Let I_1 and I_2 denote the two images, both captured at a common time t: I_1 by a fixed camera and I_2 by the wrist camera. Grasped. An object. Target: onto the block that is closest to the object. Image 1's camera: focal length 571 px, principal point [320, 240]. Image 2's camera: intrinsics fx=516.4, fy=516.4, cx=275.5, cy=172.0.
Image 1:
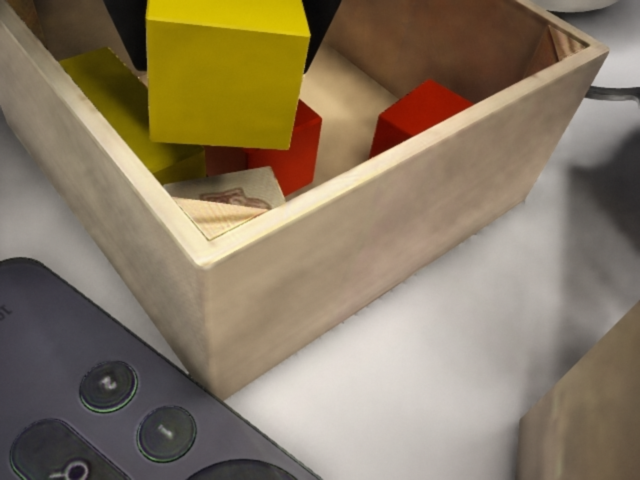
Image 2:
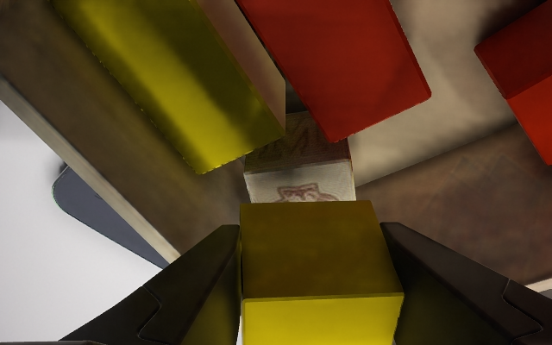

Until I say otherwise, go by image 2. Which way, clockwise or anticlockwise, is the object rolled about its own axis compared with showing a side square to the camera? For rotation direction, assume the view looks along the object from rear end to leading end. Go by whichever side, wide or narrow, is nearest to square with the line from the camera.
clockwise
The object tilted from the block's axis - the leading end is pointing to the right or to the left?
left
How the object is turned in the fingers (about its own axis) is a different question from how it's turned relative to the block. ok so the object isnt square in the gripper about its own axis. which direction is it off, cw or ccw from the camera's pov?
cw
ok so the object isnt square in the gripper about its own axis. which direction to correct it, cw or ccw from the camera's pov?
ccw
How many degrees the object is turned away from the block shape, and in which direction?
12° clockwise
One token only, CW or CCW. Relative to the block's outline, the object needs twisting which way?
CCW
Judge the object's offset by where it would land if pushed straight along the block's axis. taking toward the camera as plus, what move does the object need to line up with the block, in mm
-10 mm
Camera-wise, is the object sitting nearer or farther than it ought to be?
nearer
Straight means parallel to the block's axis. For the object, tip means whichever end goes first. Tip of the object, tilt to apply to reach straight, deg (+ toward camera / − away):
3°
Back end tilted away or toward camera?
toward
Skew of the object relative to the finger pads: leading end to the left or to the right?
left
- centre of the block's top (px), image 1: [231, 213]
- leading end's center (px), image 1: [219, 106]
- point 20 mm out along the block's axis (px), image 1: [230, 154]
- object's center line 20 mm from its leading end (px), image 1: [225, 23]
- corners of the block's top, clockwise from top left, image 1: [160, 182], [271, 163], [306, 245], [184, 272]
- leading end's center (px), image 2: [301, 248]
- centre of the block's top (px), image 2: [304, 206]
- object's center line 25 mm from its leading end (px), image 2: [317, 338]
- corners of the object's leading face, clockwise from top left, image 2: [239, 202], [371, 198], [355, 288], [240, 293]
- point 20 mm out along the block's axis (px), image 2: [306, 259]
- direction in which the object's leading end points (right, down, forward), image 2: [-0.08, -0.58, 0.81]
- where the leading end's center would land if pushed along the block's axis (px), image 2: [299, 179]
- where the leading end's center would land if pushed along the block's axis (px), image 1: [222, 184]
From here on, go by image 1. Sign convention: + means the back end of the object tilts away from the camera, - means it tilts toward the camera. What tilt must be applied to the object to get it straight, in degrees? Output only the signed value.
-4
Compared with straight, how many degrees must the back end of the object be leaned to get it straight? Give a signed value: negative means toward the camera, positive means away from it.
-4°
